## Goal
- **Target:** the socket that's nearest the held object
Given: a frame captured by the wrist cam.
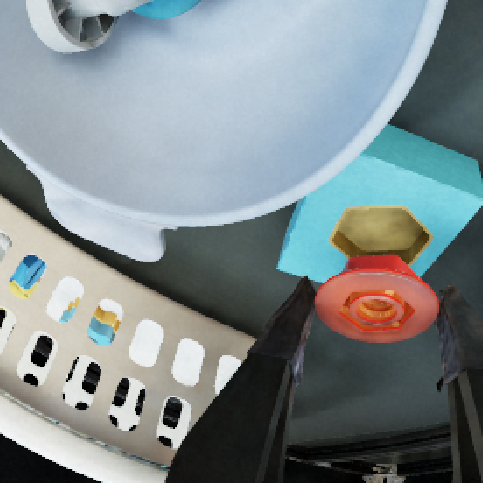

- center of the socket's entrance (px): [380, 239]
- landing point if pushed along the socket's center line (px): [379, 239]
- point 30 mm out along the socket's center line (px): [377, 315]
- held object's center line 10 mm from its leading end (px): [376, 306]
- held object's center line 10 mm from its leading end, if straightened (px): [377, 307]
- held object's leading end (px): [378, 280]
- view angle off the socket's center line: 49°
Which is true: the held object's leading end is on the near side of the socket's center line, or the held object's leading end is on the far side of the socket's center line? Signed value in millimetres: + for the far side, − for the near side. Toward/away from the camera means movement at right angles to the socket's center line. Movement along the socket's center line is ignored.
0.0
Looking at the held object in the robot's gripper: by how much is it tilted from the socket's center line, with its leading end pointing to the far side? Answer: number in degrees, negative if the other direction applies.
4
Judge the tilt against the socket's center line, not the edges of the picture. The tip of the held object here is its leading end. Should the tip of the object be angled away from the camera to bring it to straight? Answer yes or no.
no
